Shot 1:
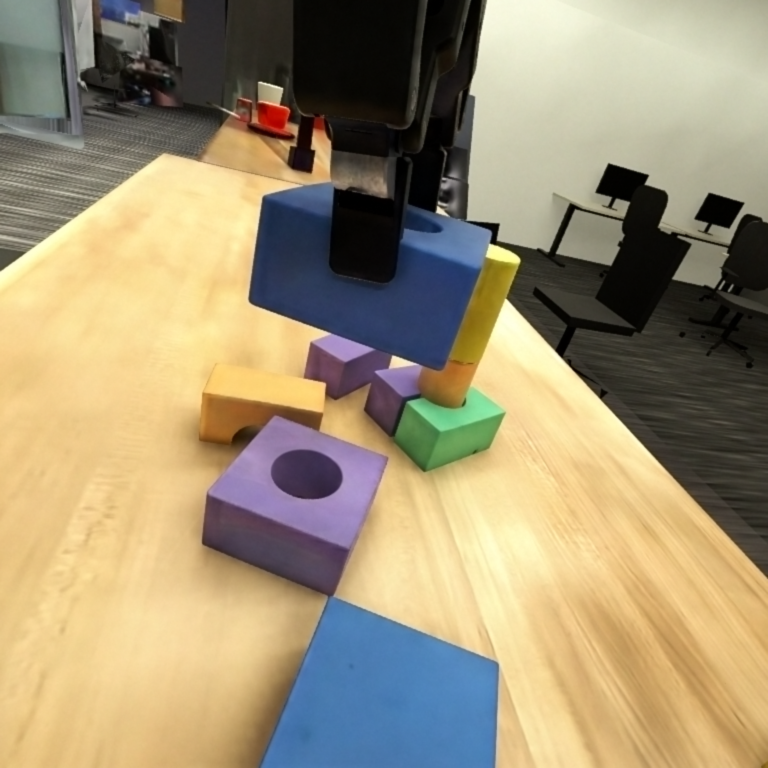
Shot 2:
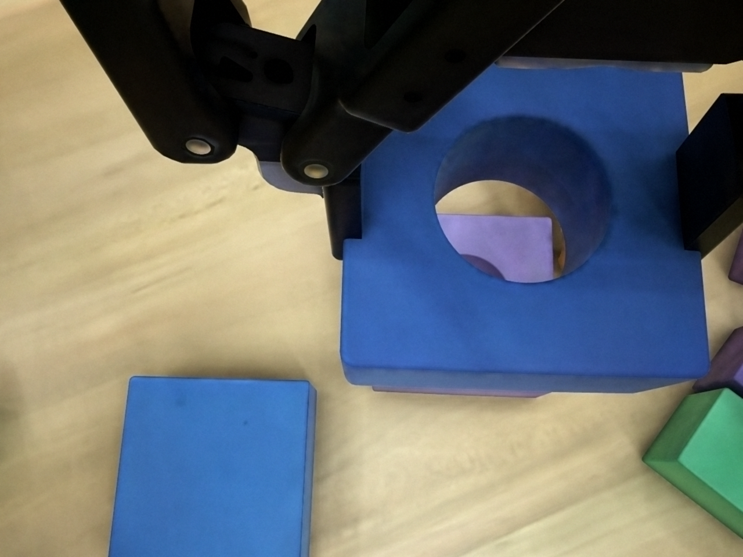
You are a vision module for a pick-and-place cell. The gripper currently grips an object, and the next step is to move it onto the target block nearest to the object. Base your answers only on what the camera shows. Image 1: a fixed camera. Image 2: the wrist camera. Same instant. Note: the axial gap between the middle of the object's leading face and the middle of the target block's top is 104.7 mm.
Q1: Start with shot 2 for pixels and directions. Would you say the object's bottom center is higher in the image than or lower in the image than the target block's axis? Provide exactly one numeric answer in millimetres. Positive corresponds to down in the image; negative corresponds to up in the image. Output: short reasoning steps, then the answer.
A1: Bottom at (491, 248), target block at (464, 297)
Gap along the axis ≈ 104.7 mm
Pushed straight on, it lands at (449, 324)
Its miss has a component of 26.6 px down in the image
Scale that way ≈ 2.34 px/mm
Offset = 26.6 / 2.34 = 11.4 mm
So: +11.4
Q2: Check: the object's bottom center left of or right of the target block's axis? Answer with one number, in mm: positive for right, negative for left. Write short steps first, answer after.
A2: Bottom at (491, 248), target block at (464, 297)
Gap along the axis ≈ 104.7 mm
Pushed straight on, it lands at (449, 324)
Its miss has a component of 15.4 px left
Scale that way ≈ 2.39 px/mm
Offset = 15.4 / 2.39 = 6.4 mm
So: -6.4
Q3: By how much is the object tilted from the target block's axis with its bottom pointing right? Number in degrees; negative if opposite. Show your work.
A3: Bottom at (491, 248)
30 mm back along its center line: (513, 208)
If it were straight, that would be at (513, 208)
The difference has a component of 0.9 px right
At about 4.43 px/mm, that's 0.9 / 4.43 = 0.2 mm
Its upper end leans asin(0.2 / 30) = 0° that way
So: 0
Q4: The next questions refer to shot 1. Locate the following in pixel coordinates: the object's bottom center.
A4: (369, 305)
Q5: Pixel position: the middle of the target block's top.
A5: (307, 472)
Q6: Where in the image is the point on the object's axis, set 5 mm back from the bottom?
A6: (372, 294)
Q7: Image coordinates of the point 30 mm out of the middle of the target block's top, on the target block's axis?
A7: (317, 428)
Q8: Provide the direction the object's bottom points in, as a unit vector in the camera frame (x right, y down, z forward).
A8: [-0.25, 0.83, 0.49]
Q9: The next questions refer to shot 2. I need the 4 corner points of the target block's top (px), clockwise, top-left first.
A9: (376, 210), (552, 215), (559, 391), (370, 385)
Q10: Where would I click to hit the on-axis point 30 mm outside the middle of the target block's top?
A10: (474, 279)
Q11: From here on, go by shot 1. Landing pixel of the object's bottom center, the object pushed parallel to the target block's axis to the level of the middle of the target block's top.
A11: (323, 486)
